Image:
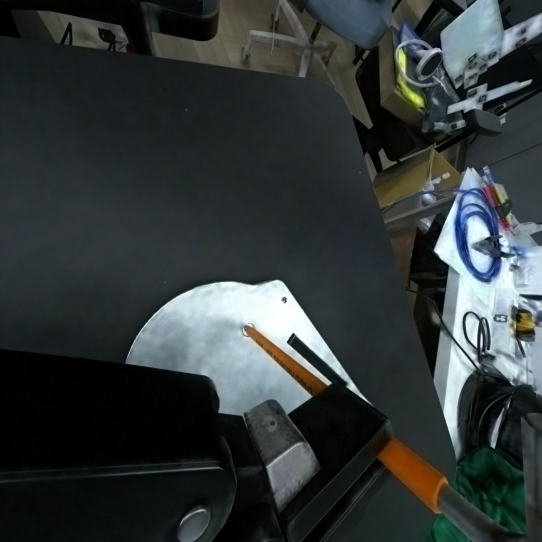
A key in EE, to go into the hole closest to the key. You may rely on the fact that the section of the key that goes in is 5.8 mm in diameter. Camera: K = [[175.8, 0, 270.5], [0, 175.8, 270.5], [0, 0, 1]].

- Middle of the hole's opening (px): (249,330)
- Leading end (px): (245,327)
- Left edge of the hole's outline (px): (242,330)
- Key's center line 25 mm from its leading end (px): (256,336)
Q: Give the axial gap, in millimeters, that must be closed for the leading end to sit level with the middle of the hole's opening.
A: Hard to tell from this far: about 0 to 9 mm. A closer look would help.
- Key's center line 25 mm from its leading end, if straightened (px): (253,333)
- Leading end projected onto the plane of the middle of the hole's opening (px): (245,327)
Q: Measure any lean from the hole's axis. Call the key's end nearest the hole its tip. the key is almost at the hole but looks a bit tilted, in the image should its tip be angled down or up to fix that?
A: its tip should be angled down.
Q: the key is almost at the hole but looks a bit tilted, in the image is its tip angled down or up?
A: its tip is angled up.
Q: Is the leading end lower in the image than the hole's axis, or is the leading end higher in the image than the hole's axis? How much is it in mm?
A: 3 mm higher
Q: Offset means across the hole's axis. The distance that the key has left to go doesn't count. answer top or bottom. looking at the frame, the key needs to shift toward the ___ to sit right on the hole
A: bottom
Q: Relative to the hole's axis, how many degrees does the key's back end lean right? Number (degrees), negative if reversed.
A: 5
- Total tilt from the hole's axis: 7°
